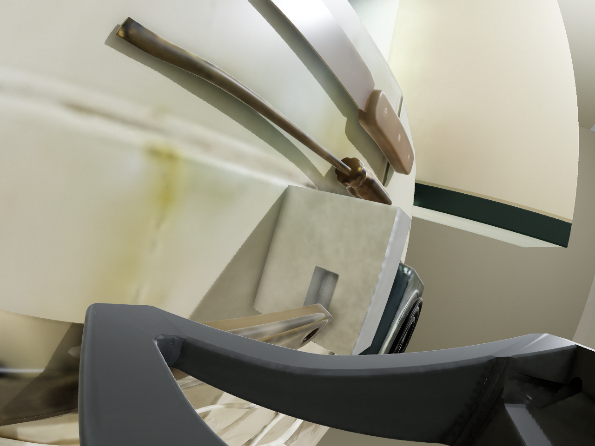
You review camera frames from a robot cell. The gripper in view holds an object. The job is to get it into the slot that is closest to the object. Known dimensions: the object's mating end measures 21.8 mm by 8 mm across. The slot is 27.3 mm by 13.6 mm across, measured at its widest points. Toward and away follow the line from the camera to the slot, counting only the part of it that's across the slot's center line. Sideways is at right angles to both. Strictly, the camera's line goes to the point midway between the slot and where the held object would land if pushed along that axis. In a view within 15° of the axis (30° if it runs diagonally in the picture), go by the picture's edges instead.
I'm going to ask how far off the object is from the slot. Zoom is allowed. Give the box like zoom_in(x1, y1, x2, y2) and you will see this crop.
zoom_in(230, 240, 400, 410)
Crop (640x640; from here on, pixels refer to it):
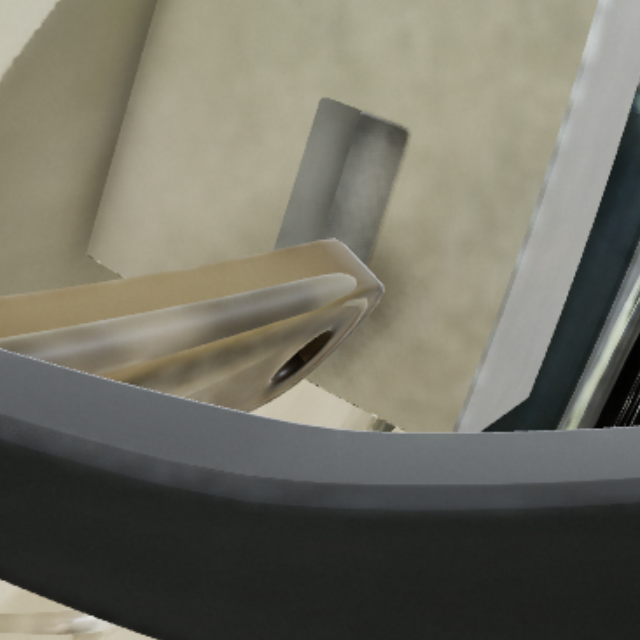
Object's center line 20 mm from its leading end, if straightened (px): [231, 343]

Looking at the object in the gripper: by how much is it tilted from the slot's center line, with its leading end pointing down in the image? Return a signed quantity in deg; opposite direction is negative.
1
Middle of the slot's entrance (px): [333, 212]
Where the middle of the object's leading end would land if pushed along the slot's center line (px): [349, 309]
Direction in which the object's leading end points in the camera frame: [0.47, 0.21, 0.86]
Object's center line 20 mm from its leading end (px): [247, 338]

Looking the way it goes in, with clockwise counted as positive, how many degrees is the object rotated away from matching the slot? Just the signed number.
+23
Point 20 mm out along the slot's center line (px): [243, 223]
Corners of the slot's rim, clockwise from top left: [321, 95], [411, 128], [345, 329], [261, 287]
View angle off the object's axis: 25 degrees
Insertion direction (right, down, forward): [0.56, 0.16, 0.81]

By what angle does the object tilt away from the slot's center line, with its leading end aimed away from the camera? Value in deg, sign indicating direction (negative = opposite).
6

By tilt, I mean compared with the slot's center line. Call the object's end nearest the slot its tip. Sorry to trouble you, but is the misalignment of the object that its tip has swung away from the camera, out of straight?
Yes
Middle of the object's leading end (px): [326, 316]
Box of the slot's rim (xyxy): [261, 95, 411, 329]
